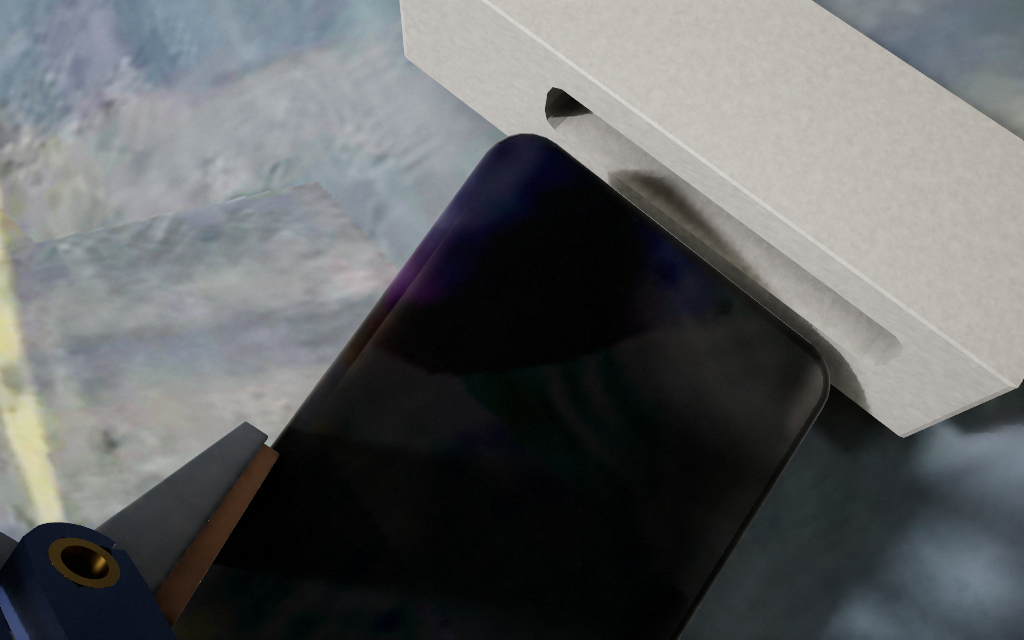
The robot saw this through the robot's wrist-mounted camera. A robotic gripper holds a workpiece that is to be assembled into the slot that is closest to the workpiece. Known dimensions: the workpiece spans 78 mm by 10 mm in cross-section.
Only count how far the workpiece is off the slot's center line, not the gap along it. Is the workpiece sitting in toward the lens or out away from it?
in
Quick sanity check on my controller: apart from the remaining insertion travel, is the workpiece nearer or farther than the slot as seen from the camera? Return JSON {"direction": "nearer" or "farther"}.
{"direction": "nearer"}
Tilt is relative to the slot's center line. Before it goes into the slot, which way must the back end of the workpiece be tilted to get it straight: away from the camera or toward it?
The back end must be tilted 11° toward the camera.
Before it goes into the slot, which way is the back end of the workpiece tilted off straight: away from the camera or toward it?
The back end is tilted 11° away from the camera.
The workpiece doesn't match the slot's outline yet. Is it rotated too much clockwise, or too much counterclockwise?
It's rotated too much clockwise.
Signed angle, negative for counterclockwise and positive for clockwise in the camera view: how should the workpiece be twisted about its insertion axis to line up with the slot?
-19°
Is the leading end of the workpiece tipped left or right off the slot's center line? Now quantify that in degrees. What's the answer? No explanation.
left, 7°
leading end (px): (682, 247)
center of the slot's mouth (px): (710, 224)
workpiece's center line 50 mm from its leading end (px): (528, 475)
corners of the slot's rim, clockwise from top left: (549, 80), (911, 348), (874, 371), (542, 121)
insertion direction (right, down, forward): [0.65, -0.69, 0.31]
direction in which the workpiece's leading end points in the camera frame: [0.57, -0.81, 0.14]
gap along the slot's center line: 8.8 mm
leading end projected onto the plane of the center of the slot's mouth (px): (710, 215)
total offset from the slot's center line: 2.4 mm
